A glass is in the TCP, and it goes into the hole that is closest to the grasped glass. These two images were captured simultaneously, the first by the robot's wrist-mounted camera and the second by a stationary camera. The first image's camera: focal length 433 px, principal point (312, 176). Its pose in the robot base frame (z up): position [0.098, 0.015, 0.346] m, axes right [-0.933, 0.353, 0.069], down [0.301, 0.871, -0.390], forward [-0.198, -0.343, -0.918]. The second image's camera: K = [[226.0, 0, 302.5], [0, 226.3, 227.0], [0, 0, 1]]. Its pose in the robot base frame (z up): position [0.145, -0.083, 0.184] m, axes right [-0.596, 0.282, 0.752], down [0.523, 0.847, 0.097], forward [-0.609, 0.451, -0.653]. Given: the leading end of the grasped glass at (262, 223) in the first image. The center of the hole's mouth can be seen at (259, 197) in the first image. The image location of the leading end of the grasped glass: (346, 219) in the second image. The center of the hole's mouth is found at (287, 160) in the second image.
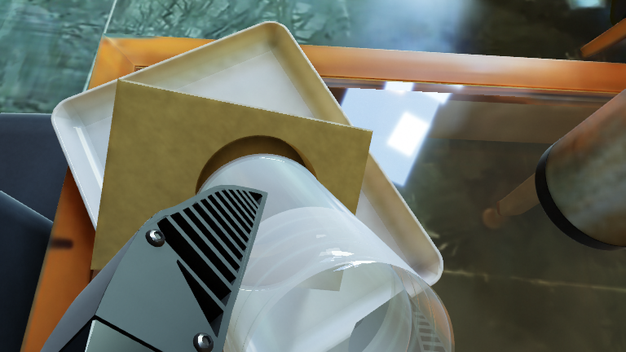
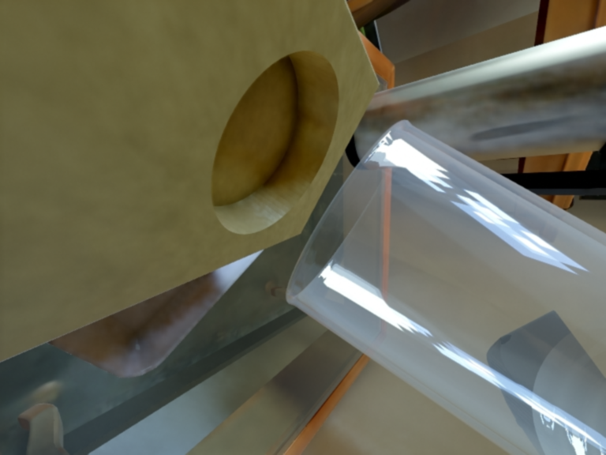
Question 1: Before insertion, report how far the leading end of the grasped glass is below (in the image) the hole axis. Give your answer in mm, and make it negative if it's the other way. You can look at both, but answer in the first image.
5.8
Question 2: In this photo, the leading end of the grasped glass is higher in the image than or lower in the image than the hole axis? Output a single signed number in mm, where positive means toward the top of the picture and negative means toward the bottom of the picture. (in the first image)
-5.8
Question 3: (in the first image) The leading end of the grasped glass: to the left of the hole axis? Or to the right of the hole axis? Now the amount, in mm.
3.2 mm left
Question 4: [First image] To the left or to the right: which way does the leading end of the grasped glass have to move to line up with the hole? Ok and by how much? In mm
3.2 mm right
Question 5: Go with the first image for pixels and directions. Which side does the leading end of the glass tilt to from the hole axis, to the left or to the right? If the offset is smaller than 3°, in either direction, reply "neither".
neither
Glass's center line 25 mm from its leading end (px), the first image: (271, 238)
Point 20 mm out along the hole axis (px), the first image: (264, 205)
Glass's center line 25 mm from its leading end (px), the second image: (413, 260)
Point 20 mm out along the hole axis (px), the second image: (329, 185)
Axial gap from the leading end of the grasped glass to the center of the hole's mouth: 31.8 mm
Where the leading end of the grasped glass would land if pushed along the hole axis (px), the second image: (277, 174)
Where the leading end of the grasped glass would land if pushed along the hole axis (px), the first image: (253, 208)
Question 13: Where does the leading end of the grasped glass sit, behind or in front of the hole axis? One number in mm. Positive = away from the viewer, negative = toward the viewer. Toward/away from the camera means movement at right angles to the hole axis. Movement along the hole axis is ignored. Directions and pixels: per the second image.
-0.5
